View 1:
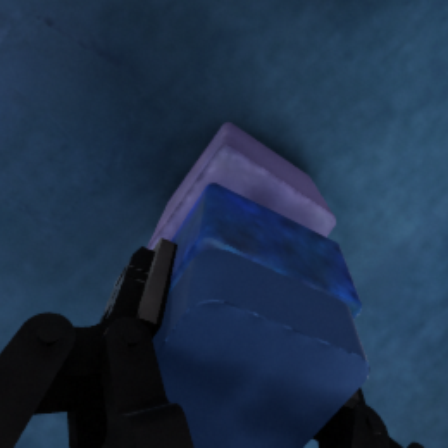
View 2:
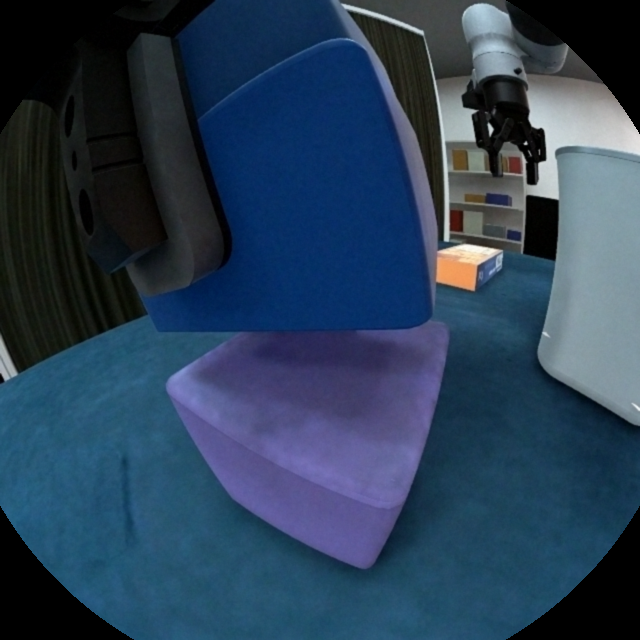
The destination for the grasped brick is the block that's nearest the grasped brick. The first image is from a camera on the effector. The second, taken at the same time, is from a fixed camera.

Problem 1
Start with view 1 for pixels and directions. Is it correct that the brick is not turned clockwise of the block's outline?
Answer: Yes

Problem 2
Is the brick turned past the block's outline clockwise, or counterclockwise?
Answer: counterclockwise

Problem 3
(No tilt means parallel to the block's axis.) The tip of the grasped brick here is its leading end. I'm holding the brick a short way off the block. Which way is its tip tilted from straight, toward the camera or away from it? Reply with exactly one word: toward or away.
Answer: toward

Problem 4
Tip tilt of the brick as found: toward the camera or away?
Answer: As found, the tip is tilted 11° toward the camera.

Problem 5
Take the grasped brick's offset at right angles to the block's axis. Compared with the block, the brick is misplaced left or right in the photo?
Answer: Left
